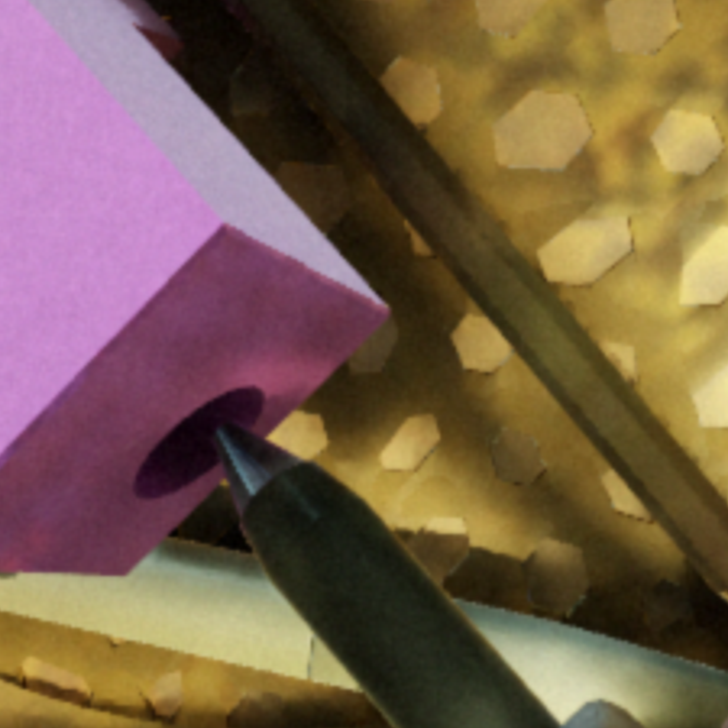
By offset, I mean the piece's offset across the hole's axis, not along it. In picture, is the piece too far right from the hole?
Yes
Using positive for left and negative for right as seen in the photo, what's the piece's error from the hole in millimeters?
-2.4 mm
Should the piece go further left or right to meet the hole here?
left
